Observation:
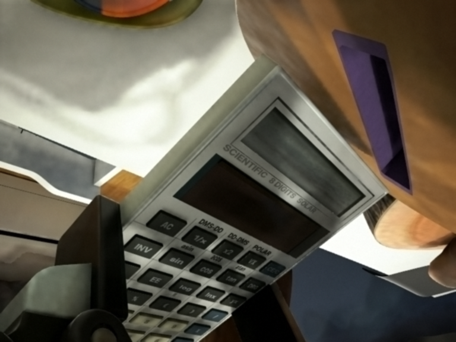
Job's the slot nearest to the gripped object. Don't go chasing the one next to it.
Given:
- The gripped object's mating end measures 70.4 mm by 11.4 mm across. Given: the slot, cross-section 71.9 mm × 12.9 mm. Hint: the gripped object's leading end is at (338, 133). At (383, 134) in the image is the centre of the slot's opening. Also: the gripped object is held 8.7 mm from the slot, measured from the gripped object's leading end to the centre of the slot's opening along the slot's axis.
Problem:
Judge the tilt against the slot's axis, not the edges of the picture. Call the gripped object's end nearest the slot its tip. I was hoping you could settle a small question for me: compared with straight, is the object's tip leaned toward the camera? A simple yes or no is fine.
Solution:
Yes

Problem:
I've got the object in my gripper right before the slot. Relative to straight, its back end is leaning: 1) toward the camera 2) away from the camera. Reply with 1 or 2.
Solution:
2

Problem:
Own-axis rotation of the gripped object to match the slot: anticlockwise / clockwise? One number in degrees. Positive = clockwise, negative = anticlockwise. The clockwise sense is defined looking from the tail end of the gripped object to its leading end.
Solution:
10

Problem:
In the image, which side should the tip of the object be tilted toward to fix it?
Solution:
Left

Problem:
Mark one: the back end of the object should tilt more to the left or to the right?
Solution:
right

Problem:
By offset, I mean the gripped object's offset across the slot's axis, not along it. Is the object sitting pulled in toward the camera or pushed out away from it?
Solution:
Pulled in toward the camera, 2.8 mm.
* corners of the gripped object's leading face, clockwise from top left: (261, 48), (280, 65), (390, 191), (371, 172)
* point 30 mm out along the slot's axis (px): (315, 209)
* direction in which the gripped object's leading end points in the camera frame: [0.70, -0.67, -0.27]
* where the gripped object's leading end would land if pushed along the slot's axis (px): (358, 111)
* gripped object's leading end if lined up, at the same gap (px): (363, 156)
